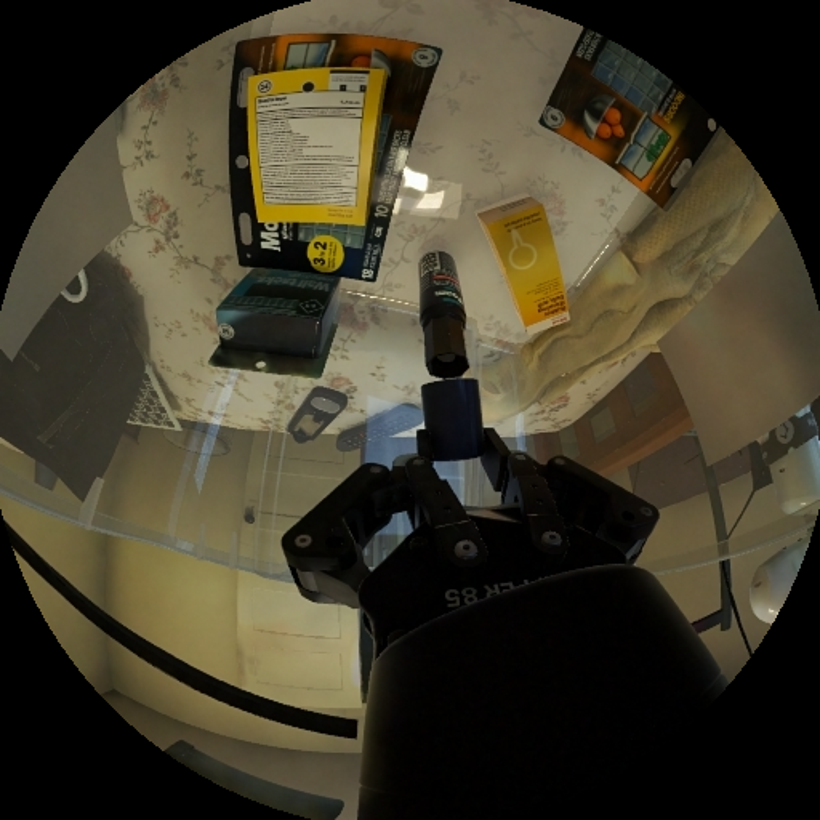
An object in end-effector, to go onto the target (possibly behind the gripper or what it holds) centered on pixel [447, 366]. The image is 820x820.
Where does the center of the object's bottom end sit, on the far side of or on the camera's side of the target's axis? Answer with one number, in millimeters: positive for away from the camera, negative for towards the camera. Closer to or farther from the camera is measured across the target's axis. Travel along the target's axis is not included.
-6

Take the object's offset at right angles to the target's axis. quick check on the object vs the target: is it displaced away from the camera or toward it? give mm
toward the camera, 6 mm

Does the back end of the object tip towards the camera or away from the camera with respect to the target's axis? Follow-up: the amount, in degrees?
away, 26°

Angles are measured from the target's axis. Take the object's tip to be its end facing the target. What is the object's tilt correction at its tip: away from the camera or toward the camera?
The tip needs 26° away from the camera.
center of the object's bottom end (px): (449, 383)
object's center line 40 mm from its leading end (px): (456, 451)
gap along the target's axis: 18 mm
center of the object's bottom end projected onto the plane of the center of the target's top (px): (447, 360)
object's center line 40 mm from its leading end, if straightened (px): (454, 446)
